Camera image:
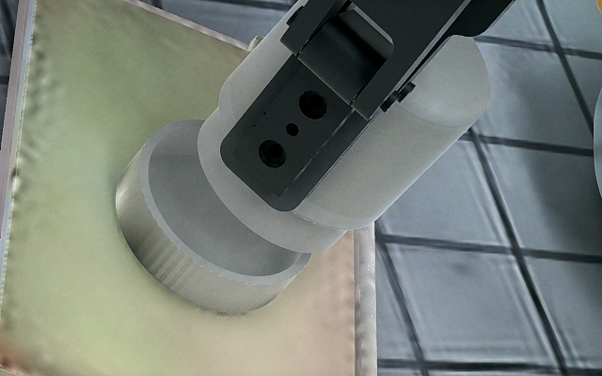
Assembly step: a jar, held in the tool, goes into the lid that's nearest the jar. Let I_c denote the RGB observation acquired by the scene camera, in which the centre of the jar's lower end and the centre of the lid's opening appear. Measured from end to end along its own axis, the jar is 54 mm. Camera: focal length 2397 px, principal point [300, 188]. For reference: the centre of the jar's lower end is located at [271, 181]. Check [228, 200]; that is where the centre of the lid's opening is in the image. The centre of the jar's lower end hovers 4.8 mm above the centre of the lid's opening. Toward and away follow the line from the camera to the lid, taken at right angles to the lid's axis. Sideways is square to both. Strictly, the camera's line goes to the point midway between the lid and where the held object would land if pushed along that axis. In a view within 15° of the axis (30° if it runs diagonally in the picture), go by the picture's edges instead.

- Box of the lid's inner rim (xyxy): [148, 126, 307, 276]
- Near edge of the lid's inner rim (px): [187, 247]
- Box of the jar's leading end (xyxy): [197, 111, 341, 252]
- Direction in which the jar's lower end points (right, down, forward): [-0.59, 0.60, 0.54]
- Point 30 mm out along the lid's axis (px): [294, 123]
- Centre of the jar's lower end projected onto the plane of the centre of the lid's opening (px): [260, 192]

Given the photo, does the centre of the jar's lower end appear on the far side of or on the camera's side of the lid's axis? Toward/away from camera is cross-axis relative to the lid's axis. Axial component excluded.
Far side

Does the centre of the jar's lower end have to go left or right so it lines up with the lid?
Left

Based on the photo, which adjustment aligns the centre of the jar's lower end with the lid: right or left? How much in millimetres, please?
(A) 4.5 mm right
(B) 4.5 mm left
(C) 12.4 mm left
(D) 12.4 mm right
B

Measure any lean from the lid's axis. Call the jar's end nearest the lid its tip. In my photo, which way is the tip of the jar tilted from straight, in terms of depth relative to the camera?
Toward the camera
